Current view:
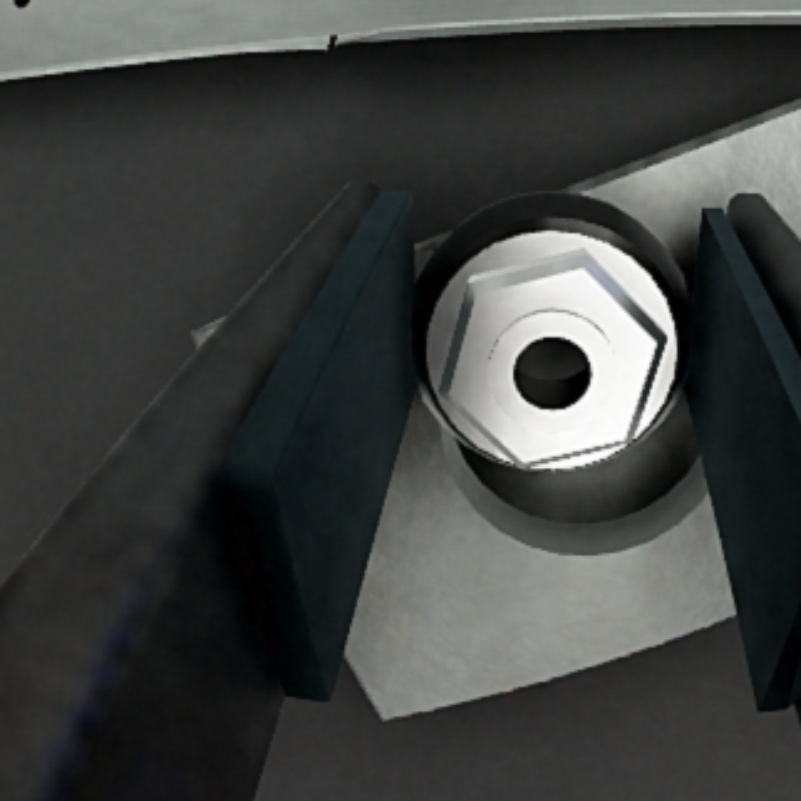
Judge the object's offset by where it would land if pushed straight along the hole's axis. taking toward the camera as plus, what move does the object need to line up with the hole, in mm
-12.2 mm
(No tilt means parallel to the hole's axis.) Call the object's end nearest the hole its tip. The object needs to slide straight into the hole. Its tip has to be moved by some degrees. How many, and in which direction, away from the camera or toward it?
4 degrees, away from the camera.
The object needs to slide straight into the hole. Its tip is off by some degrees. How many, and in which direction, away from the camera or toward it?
4 degrees, toward the camera.
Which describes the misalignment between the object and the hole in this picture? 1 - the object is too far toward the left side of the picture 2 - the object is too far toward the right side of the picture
1
